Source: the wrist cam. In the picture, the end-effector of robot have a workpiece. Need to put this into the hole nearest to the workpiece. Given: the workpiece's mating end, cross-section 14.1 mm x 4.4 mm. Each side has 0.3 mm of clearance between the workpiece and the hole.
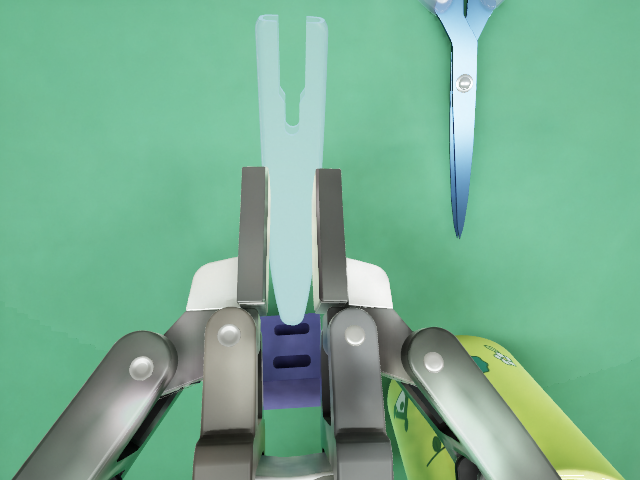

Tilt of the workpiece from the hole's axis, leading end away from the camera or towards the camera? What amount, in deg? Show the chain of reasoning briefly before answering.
Leading end at (292, 323)
50 mm back along its center line: (292, 234)
If it were straight, that would be at (277, 243)
The difference has a component of 7.4 px away from the camera
At about 2.22 px/mm, that's 7.4 / 2.22 = 3.3 mm
Its back end leans asin(3.3 / 50) = 4° that way, so its leading end points towards the camera
Final answer: 4 degrees towards

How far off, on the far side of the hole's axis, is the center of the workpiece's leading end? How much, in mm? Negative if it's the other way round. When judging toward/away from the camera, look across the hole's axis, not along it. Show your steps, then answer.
Leading end at (292, 323), hole at (291, 329)
Gap along the axis ≈ 0.6 mm
Pushed straight in, it lands at (292, 324)
Its miss has a component of 4.9 px away from the camera
Scale that way ≈ 2.11 px/mm
Offset = 4.9 / 2.11 = 2.3 mm
Final answer: 2.3

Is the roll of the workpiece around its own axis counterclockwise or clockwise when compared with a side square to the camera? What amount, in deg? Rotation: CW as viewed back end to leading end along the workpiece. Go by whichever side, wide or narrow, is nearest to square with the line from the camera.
2 degrees clockwise

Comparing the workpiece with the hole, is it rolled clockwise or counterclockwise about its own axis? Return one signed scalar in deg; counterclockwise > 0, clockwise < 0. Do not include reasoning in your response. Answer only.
-2

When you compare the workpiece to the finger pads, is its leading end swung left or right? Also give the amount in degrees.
1 degree right

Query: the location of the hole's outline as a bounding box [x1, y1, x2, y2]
[274, 323, 309, 335]

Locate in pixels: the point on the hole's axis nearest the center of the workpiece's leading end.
(291, 328)

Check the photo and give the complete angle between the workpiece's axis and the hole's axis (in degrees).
7
